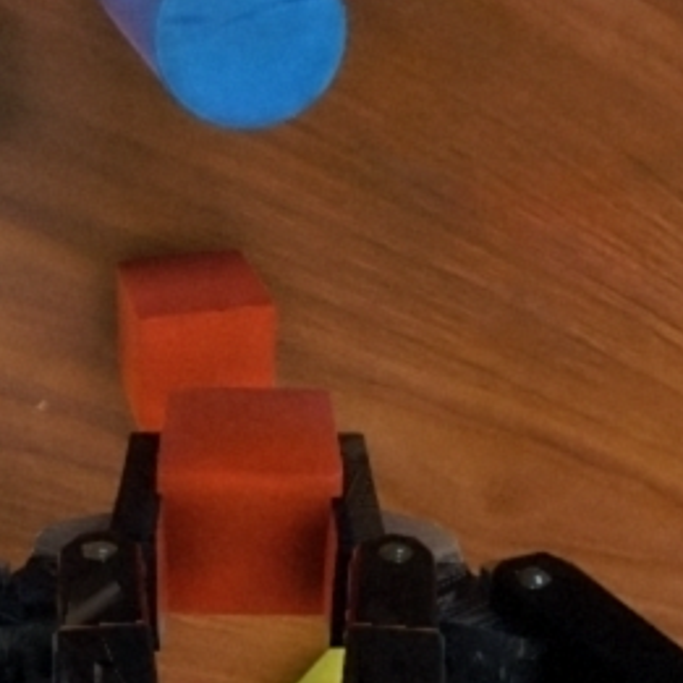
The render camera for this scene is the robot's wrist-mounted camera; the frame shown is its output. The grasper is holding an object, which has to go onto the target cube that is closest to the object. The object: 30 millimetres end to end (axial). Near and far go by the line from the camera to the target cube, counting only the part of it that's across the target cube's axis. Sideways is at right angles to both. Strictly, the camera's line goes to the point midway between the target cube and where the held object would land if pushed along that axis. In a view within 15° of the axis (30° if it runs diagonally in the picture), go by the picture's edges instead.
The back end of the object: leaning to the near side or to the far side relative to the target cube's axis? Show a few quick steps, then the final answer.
Leading end at [246, 455]
30 mm back along its center line: [247, 550]
If it were straight, that would be at [296, 560]
The difference has a component of 24.3 px to the near side
At about 4.35 px/mm, that's 24.3 / 4.35 = 5.6 mm
Its back end leans asin(5.6 / 30) = 11° that way, so its leading end points to the far side
So: Near side

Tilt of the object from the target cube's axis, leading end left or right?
Right
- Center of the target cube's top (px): [208, 374]
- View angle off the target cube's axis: 34°
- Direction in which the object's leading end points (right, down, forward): [0.02, -0.49, 0.87]

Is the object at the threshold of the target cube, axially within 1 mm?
No
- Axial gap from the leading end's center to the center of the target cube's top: 28.1 mm
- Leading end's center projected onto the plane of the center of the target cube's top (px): [210, 377]
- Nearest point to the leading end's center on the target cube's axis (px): [245, 452]
